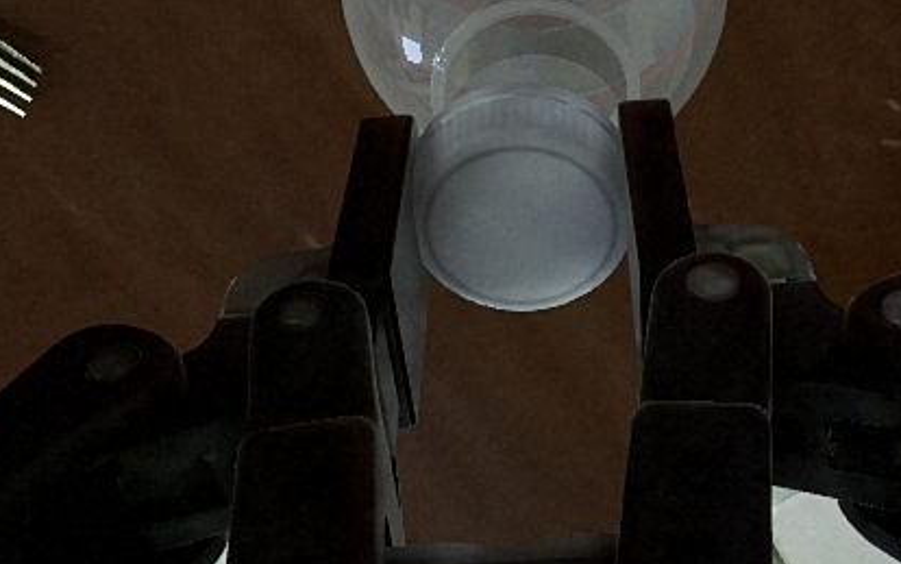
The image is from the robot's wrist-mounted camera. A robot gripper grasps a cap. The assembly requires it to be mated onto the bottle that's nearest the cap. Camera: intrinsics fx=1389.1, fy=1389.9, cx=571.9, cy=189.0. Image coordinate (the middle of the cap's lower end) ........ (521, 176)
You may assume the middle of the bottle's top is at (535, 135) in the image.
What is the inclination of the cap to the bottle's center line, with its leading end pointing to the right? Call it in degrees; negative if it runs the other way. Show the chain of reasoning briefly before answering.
Leading end at (521, 176)
10 mm back along its center line: (521, 220)
If it were straight, that would be at (521, 220)
The difference has a component of 0.3 px to the left
At about 8.01 px/mm, that's 0.3 / 8.01 = 0.0 mm
Its rear end leans asin(0.0 / 10) = 0° that way
Answer: 0

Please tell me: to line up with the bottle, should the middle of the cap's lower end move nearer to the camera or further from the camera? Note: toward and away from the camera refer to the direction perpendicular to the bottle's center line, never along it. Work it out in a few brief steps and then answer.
Leading end at (521, 176), bottle at (535, 135)
Gap along the axis ≈ 7.1 mm
Pushed straight on, it lands at (522, 147)
Its miss has a component of 12.5 px further from the camera
Scale that way ≈ 6.31 px/mm
Offset = 12.5 / 6.31 = 2.0 mm
Answer: Nearer
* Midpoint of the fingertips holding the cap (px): (522, 167)
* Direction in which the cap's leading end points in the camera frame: [-0.02, -0.56, 0.83]
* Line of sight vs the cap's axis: 33 degrees
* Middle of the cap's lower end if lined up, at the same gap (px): (535, 163)
